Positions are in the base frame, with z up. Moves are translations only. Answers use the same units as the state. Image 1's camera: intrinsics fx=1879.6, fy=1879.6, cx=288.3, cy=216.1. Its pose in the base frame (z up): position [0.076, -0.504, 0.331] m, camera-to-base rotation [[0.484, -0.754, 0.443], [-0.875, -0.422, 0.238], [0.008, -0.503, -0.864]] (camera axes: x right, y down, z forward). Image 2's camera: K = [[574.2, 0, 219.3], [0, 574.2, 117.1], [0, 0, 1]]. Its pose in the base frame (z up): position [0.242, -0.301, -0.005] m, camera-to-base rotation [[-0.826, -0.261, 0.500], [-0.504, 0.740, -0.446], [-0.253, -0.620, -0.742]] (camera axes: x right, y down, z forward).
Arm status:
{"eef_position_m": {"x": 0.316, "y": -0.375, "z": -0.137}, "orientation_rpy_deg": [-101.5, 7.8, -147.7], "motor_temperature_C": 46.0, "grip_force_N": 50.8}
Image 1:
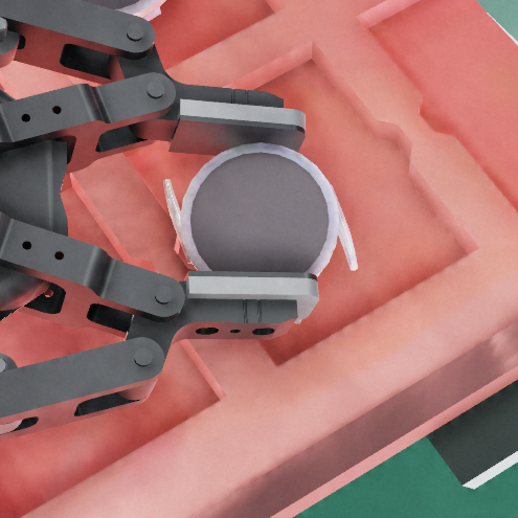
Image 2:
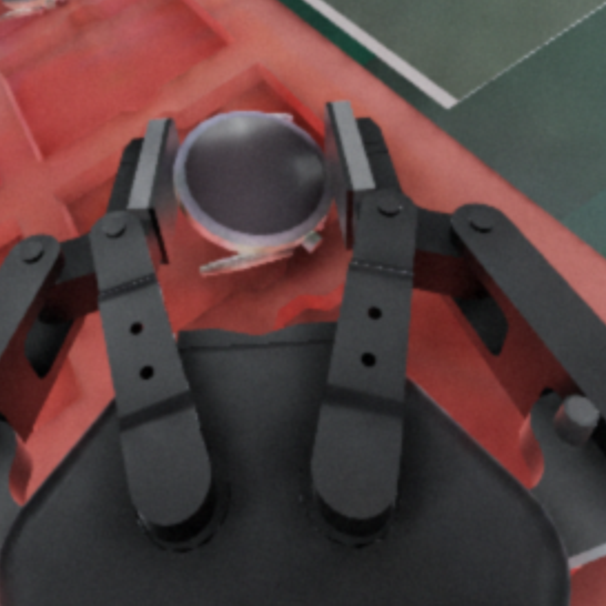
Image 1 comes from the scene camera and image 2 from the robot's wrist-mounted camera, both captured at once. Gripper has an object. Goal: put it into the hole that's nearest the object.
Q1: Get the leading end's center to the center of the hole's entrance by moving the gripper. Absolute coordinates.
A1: {"x": 0.337, "y": -0.376, "z": -0.149}
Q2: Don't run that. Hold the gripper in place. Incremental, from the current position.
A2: {"x": 0.000, "y": 0.000, "z": 0.000}
